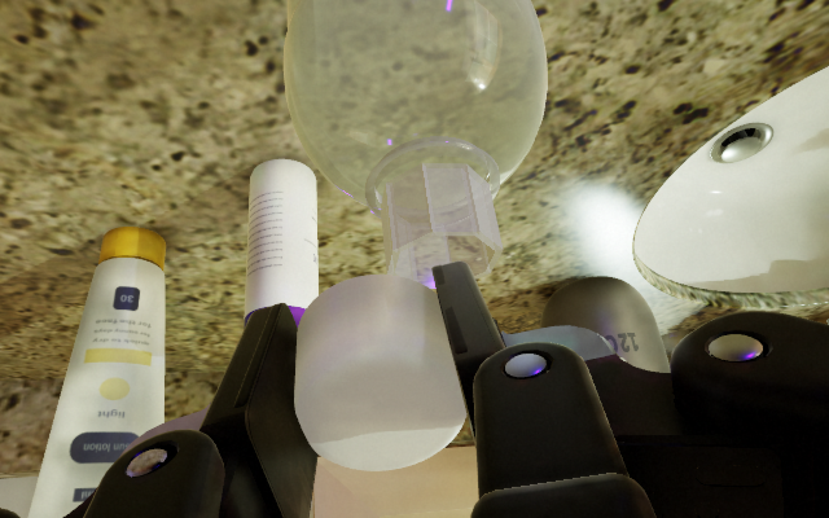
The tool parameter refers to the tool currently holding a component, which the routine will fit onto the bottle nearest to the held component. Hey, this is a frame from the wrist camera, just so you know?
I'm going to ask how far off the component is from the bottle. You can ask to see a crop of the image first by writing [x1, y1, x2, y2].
[180, 28, 670, 518]
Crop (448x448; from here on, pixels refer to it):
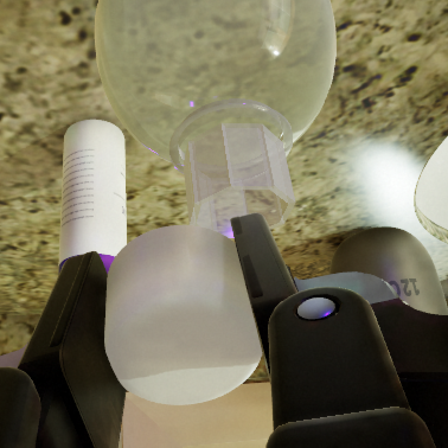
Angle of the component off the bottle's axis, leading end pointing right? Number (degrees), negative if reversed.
-1
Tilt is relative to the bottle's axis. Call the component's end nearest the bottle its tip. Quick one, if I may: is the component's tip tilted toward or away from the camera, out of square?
Away
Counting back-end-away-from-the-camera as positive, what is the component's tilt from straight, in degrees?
-24 degrees
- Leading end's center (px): (179, 282)
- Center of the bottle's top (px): (242, 214)
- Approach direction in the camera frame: [-0.12, -0.85, 0.51]
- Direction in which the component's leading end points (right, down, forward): [-0.10, -0.56, 0.82]
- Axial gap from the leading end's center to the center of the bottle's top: 14.1 mm
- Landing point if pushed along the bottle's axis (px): (174, 219)
